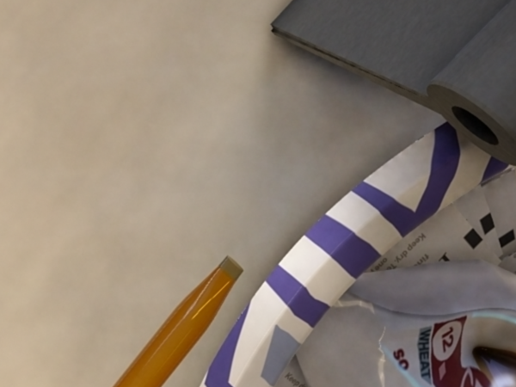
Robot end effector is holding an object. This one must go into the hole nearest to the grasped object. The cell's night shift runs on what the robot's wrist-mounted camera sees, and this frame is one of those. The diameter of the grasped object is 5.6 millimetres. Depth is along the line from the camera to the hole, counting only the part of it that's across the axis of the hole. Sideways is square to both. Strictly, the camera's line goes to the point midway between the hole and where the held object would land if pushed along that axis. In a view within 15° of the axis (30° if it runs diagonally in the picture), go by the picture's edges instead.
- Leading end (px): (235, 263)
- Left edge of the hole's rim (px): (452, 106)
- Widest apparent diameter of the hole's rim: 59 px
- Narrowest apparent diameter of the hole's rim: 15 px
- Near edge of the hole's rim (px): (481, 120)
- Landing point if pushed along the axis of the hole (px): (416, 79)
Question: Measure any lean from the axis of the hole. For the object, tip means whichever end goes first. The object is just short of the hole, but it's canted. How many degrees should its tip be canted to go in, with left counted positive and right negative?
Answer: -6°
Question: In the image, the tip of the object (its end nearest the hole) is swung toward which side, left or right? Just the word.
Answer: left
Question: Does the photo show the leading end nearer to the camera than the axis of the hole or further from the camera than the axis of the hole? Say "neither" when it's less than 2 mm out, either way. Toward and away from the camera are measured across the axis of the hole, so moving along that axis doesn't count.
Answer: neither
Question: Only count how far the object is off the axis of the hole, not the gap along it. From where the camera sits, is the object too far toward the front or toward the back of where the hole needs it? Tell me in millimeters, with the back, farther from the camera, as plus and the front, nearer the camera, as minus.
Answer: +0.9 mm
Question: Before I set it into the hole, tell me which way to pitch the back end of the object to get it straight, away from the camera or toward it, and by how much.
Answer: Away from the camera by 11°
